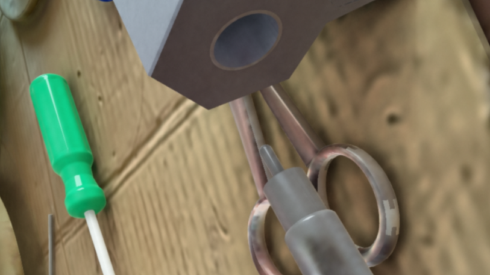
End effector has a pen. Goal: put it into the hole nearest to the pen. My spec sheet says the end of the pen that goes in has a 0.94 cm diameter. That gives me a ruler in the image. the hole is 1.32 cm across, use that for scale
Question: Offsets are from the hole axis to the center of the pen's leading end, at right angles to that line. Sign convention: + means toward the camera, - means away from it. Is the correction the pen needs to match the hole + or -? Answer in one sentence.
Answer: The correction is +.
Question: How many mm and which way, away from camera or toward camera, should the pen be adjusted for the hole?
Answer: 3.2 mm toward the camera.
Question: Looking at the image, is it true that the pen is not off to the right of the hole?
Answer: Yes
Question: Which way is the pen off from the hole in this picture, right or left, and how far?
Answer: Left, 6.8 mm
